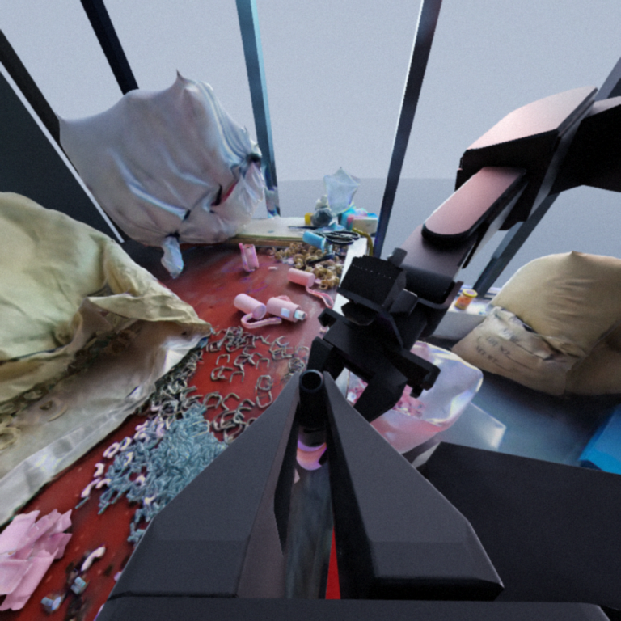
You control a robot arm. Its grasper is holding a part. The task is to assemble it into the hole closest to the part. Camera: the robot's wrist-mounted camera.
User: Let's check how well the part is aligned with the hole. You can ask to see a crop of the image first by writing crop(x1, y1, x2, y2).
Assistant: crop(240, 350, 370, 480)
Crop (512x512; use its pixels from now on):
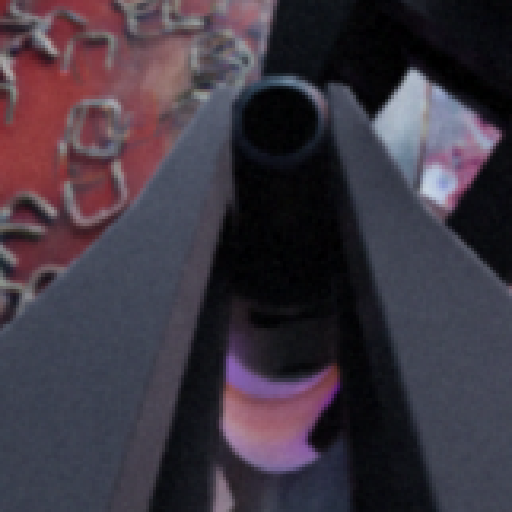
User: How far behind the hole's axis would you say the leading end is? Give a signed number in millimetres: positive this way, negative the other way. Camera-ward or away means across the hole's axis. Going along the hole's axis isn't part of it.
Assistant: -0.8
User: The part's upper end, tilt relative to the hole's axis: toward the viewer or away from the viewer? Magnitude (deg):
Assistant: 4.2° away
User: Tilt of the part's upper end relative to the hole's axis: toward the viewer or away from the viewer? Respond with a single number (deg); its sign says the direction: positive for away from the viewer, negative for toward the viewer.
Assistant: 4.2
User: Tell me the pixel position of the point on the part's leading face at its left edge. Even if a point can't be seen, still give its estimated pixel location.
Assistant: (207, 298)
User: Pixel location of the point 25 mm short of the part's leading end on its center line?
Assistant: (282, 221)
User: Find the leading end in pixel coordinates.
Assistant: (285, 291)
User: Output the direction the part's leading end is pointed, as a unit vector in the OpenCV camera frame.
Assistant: [0.02, 0.81, 0.59]
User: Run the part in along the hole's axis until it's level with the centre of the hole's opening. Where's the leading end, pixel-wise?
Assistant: (285, 307)
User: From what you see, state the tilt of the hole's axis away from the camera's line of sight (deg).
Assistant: 16.7
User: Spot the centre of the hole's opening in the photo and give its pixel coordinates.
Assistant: (272, 303)
